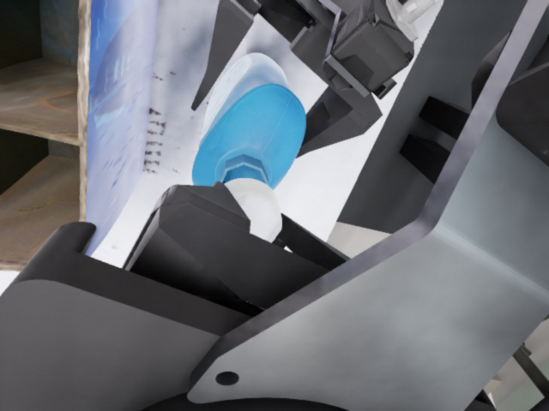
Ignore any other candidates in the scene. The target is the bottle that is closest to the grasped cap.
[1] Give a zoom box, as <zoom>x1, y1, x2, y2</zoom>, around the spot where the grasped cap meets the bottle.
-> <zoom>170, 80, 310, 220</zoom>
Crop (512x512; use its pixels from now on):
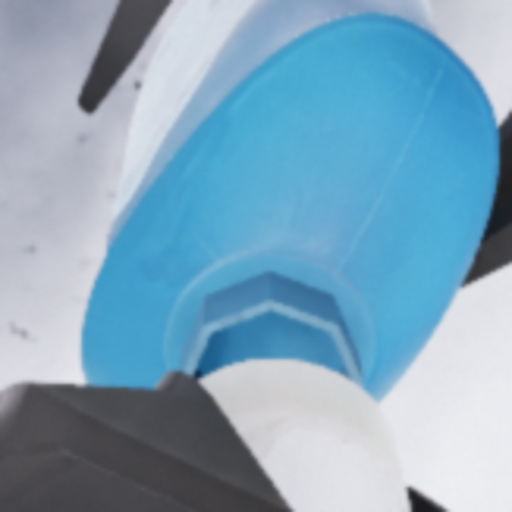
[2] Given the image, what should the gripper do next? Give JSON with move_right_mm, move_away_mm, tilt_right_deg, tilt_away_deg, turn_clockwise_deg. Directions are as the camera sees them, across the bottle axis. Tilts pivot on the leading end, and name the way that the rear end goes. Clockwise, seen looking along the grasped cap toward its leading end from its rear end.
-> {"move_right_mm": 0.2, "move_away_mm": 0.5, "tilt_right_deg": 1, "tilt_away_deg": 0, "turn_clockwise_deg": 0}
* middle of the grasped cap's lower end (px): (274, 469)
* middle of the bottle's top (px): (271, 385)
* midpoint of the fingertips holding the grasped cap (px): (275, 472)
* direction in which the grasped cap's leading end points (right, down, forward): [-0.09, -0.50, 0.86]
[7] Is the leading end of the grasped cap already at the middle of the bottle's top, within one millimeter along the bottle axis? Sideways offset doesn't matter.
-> no
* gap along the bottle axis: 24.2 mm
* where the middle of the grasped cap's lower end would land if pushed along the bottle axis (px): (270, 382)
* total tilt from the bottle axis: 1°
